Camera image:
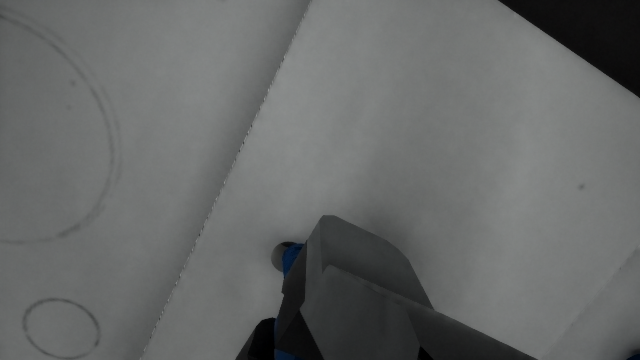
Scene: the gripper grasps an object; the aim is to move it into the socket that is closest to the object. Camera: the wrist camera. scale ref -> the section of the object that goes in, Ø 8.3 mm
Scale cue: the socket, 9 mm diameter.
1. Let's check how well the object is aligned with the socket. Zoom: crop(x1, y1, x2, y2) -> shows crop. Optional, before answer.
crop(240, 200, 340, 300)
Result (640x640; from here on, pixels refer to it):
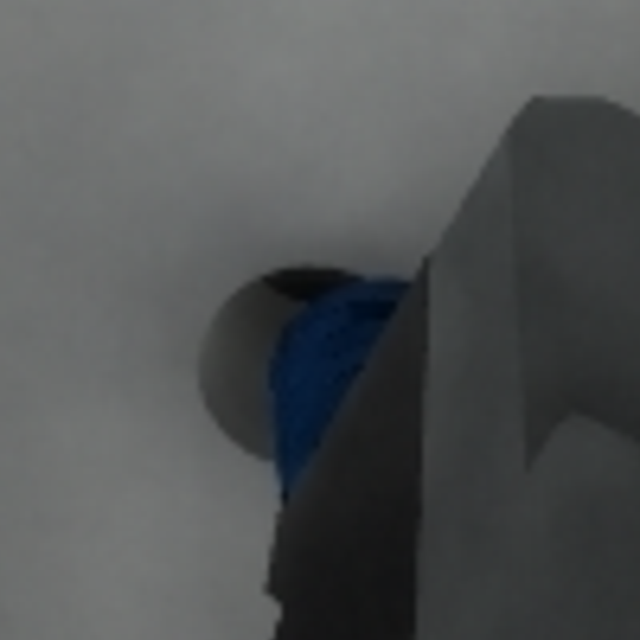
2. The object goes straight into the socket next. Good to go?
No. Swing the object's rear end 7.6 degrees left and 6.8 degrees towards the camera, pivoting on its leading end. Move the object 0.25 cm left and 0.20 cm away from the camera. Then slide it straight in.
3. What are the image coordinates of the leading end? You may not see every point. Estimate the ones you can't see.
(373, 360)
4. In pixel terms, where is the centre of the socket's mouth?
(311, 370)
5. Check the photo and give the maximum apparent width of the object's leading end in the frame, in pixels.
212 px
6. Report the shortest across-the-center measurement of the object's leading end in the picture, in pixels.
172 px
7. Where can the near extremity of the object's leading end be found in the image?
(384, 269)
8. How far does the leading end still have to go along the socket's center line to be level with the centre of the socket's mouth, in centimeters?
0.24 cm
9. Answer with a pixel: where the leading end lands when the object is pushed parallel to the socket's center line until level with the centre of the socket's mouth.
(375, 331)
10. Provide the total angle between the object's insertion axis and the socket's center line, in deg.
10.2 degrees
